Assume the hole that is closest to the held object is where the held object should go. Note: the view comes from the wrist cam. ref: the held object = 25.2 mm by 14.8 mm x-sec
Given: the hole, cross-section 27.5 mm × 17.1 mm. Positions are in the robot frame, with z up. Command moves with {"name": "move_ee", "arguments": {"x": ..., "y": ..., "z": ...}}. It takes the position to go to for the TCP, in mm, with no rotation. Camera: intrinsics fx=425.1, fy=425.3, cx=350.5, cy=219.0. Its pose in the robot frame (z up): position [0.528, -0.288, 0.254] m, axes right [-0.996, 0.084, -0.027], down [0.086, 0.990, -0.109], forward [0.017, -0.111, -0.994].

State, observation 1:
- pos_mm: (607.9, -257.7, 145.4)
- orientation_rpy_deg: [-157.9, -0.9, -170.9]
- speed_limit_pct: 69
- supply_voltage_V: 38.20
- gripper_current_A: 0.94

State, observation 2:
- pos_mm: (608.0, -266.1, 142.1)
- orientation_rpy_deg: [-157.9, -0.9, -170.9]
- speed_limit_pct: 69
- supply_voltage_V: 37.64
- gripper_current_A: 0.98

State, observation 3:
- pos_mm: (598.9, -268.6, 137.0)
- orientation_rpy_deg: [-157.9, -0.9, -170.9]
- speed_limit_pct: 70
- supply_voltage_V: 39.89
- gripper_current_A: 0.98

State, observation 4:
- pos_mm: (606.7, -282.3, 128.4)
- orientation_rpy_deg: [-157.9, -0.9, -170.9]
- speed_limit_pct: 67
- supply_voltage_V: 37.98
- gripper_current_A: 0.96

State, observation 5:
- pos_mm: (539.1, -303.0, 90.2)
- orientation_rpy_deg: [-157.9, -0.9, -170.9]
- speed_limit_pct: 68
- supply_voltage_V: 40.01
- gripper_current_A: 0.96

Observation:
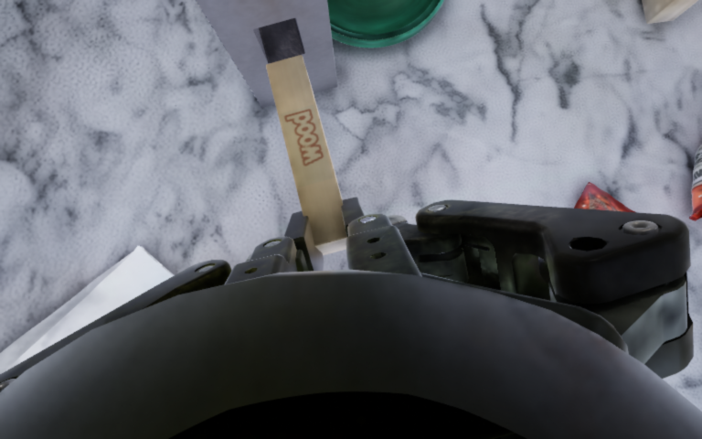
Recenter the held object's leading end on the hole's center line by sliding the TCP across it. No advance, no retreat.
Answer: {"name": "move_ee", "arguments": {"x": 538.8, "y": -303.1, "z": 93.1}}
